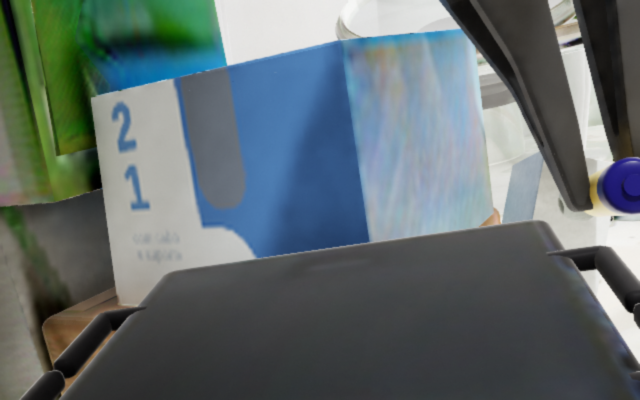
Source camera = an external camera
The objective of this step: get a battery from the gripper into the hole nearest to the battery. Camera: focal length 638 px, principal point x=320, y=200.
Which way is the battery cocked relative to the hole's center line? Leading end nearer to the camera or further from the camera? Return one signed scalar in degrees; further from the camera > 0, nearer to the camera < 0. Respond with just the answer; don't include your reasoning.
15.3
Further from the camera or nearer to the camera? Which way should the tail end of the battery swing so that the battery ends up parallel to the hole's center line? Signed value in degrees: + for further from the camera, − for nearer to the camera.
15.3
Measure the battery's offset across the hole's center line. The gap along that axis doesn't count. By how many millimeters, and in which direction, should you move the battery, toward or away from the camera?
3 mm away from the camera
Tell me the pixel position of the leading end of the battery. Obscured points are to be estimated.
x=598, y=195
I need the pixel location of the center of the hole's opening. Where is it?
x=578, y=201
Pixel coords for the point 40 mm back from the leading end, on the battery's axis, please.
x=633, y=186
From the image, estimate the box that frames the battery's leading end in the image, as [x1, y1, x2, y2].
[575, 174, 622, 216]
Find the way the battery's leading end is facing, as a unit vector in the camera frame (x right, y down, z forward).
[0.28, 0.03, 0.96]
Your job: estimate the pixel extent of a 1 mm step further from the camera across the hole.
3.8
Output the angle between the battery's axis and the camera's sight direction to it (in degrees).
7.9 deg
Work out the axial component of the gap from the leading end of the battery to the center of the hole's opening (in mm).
20 mm
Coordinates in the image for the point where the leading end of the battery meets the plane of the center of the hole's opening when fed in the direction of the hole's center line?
x=566, y=203
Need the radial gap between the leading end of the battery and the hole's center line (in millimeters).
3 mm
